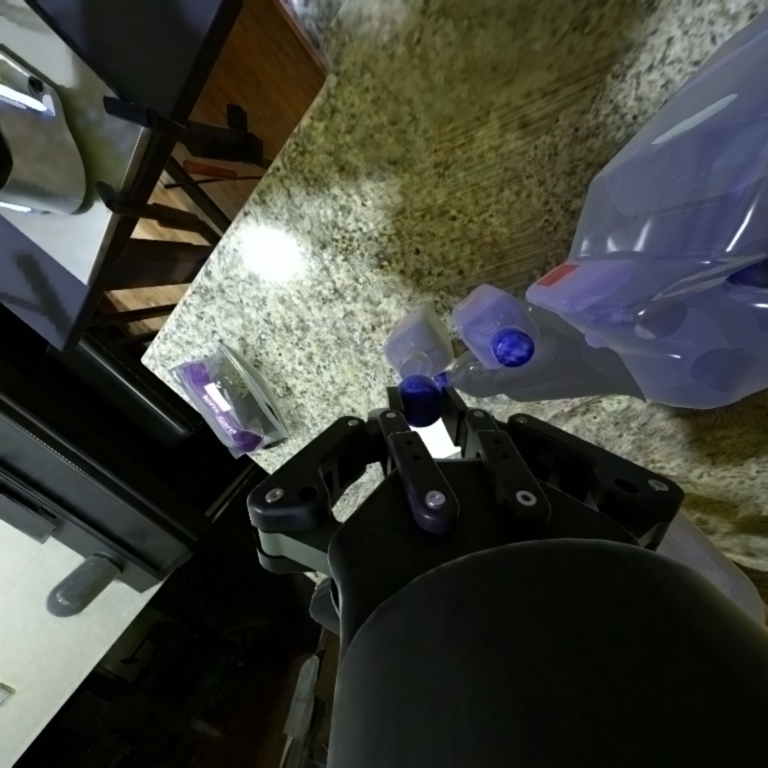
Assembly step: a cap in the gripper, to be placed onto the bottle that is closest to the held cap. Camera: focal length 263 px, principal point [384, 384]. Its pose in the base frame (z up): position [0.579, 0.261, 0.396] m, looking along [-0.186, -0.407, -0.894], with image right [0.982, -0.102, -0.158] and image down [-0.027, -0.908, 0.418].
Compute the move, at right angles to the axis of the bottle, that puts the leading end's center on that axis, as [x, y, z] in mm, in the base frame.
[-5.1, -7.0, 0.0]
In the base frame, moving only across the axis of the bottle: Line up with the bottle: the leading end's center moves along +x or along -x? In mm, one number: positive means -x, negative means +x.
5.1
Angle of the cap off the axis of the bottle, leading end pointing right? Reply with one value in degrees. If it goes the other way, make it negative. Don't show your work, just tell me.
-11
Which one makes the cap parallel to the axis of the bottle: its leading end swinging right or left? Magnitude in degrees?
11 deg right
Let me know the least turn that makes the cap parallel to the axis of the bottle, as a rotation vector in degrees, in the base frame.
[1, -11, 0]
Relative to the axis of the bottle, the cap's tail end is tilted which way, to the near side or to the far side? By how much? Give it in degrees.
3 deg to the near side
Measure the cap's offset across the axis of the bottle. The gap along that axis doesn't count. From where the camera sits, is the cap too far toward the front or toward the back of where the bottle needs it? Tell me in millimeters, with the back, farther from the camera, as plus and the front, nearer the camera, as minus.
-7.8 mm
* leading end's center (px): [417, 395]
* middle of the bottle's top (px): [414, 372]
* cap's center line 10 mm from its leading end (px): [419, 402]
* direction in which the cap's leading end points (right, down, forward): [-0.03, -0.39, 0.92]
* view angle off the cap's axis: 27 deg
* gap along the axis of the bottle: 57.9 mm
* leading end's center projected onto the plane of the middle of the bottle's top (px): [420, 365]
